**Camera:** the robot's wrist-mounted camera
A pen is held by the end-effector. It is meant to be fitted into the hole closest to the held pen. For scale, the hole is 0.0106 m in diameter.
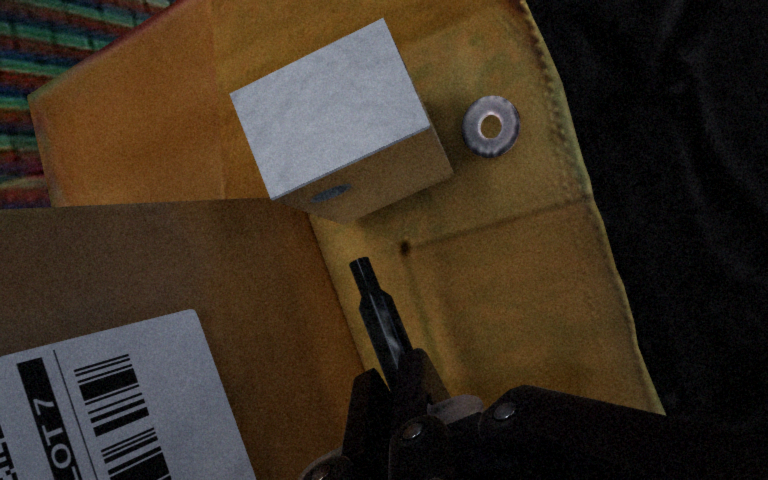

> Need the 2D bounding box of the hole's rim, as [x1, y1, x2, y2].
[314, 185, 347, 200]
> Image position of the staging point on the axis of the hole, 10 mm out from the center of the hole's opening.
(343, 223)
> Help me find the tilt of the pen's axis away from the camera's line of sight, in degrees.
74
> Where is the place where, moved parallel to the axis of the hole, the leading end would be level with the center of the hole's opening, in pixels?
(328, 187)
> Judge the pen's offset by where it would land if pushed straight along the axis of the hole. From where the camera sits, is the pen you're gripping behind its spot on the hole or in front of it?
In front
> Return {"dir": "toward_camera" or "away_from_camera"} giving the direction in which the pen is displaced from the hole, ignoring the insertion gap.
{"dir": "toward_camera"}
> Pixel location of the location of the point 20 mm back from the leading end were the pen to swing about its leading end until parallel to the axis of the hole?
(385, 326)
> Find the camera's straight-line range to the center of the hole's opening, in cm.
19.6 cm
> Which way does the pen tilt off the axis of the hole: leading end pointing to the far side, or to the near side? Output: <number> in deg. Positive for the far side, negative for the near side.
10
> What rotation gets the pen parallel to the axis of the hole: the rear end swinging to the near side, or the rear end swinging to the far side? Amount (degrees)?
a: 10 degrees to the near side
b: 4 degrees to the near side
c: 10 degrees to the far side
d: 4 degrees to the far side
c
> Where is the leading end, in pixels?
(358, 261)
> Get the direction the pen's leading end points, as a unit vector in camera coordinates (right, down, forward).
[-0.36, -0.88, 0.30]
